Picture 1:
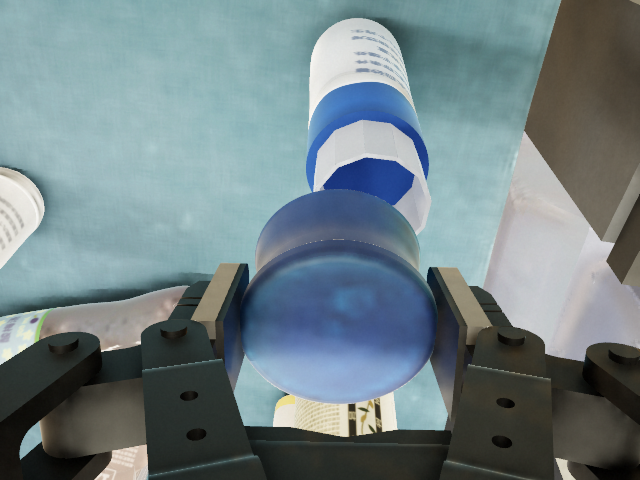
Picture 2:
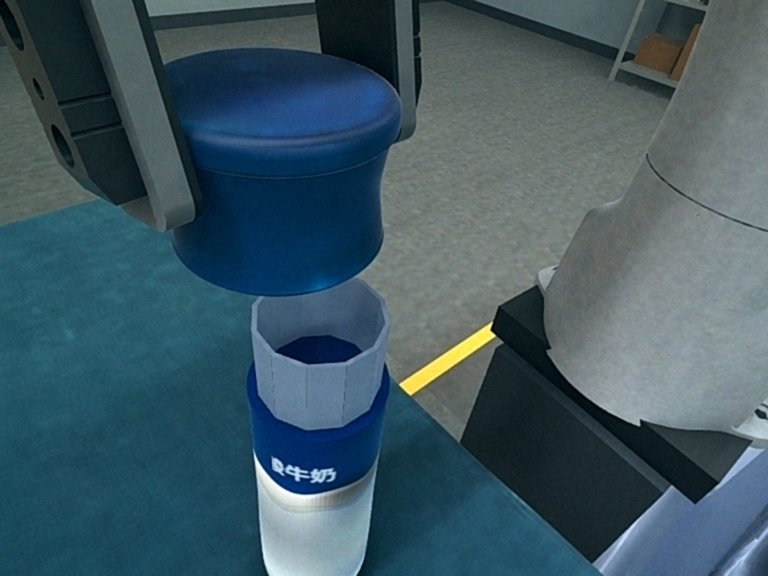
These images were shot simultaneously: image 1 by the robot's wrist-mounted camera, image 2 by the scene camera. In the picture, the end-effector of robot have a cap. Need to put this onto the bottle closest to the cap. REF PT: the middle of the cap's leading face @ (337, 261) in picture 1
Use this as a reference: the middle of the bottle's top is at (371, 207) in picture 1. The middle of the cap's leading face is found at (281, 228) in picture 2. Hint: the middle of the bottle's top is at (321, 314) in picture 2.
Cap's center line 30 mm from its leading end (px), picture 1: (337, 331)
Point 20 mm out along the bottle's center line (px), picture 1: (374, 240)
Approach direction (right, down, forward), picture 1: [0.02, -0.54, 0.84]
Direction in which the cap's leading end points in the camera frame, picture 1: [0.02, -0.53, 0.85]
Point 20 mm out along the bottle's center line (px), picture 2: (322, 260)
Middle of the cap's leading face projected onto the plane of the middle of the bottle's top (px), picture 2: (285, 330)
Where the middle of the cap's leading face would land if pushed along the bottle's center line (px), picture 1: (337, 203)
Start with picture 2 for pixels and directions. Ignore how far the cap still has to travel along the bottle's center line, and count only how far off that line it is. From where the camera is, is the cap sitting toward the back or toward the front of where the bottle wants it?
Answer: front
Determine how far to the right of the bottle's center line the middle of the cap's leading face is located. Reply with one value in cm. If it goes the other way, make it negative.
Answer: -0.98
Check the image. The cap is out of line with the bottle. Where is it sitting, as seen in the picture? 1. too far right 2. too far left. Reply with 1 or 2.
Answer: 2
